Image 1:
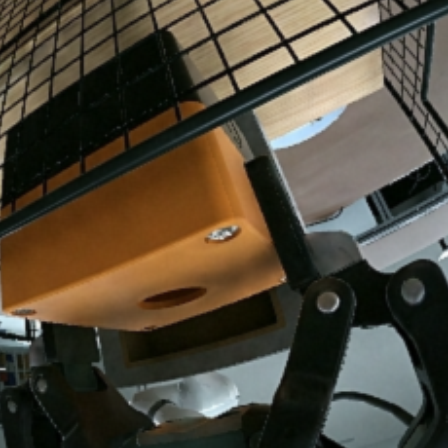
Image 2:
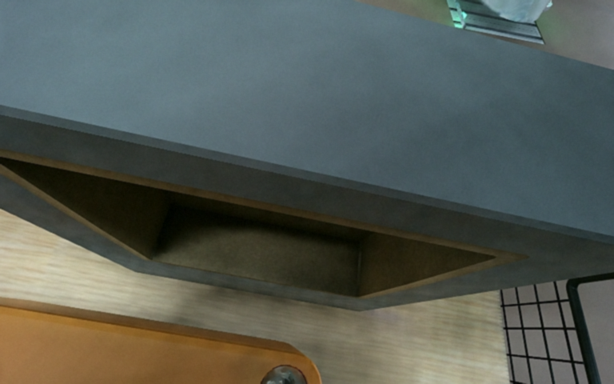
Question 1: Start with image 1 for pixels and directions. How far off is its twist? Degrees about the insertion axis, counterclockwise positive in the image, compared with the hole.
+2
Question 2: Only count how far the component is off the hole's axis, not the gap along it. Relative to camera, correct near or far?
Far
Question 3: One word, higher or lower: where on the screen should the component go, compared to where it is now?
lower
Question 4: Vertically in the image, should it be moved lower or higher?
Lower
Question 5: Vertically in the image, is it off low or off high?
High
